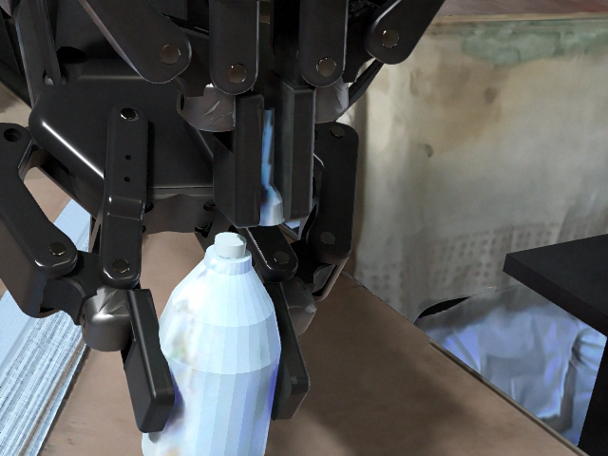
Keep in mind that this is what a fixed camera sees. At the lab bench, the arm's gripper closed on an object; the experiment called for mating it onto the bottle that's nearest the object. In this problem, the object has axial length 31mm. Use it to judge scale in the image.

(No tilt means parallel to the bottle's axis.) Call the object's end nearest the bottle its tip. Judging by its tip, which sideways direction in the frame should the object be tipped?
Left
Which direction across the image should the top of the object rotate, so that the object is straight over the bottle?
Right
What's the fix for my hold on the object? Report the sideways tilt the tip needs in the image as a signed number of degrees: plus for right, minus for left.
-4°
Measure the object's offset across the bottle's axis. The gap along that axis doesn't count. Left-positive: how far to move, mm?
8.0 mm
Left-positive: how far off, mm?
-8.0 mm
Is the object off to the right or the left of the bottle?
It's off to the right.
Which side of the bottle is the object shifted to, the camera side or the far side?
The camera side, 3.2 mm.
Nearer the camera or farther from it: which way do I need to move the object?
Farther from it.
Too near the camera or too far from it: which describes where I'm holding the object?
Too near the camera.
